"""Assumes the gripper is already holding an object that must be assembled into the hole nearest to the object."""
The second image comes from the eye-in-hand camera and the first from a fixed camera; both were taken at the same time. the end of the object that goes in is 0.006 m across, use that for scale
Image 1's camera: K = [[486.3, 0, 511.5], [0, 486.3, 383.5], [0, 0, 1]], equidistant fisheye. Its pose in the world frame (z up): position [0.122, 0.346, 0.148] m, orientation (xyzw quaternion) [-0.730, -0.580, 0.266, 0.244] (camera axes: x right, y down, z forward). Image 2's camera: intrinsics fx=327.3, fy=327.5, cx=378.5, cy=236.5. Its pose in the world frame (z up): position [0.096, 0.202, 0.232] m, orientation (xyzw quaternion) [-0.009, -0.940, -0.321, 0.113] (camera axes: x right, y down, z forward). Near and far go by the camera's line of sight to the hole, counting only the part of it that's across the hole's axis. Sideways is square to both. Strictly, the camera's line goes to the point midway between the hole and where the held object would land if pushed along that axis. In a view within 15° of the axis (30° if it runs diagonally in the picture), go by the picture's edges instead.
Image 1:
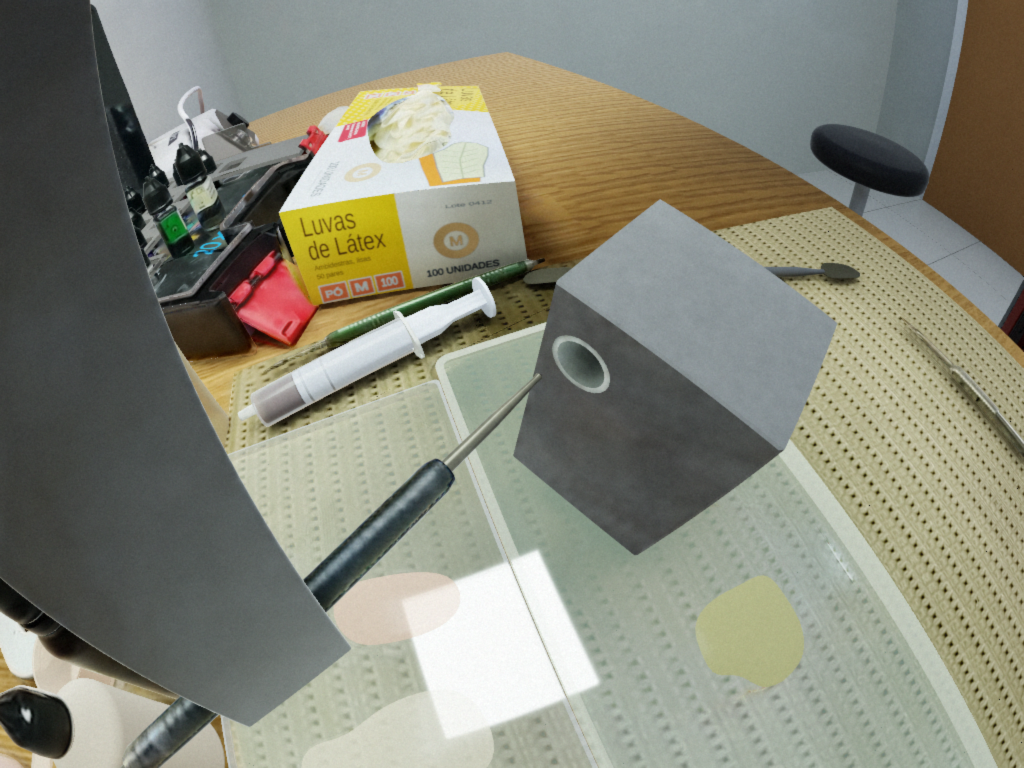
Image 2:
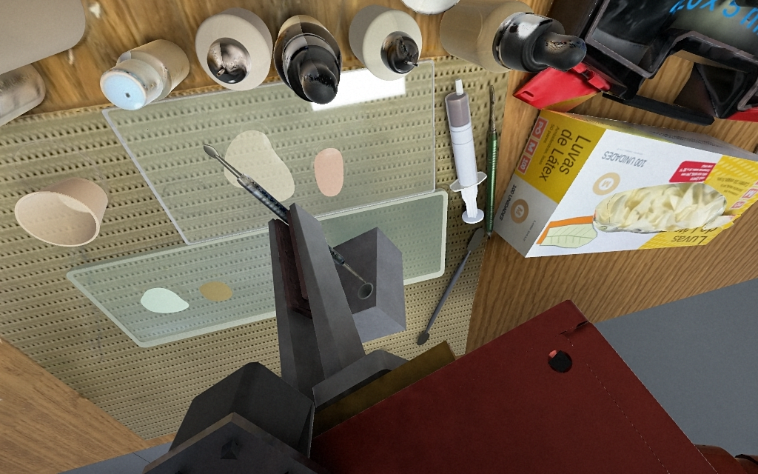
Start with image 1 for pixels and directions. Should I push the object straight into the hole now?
No. Move the object 3.7 mm toward the bottom of the picture and 2.8 mm toward the viewer. Then slide it straight in.
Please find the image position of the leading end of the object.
(541, 374)
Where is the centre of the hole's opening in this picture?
(580, 365)
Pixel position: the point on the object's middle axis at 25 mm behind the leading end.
(443, 469)
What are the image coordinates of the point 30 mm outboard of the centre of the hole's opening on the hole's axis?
(464, 479)
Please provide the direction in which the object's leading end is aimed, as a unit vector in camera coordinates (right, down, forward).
[0.65, -0.62, 0.44]
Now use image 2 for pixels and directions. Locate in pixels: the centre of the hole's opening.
(365, 290)
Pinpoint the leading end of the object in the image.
(365, 282)
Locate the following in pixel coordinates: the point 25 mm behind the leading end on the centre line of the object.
(341, 262)
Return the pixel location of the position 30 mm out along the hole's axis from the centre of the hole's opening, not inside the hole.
(336, 267)
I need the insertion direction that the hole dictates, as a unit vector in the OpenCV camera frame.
[0.56, 0.57, 0.60]
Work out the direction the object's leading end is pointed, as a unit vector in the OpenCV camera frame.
[0.56, 0.58, 0.59]
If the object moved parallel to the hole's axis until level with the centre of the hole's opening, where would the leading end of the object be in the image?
(370, 286)
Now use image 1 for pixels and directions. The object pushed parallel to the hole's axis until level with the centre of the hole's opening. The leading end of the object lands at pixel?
(559, 356)
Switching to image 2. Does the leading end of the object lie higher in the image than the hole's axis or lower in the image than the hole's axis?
higher
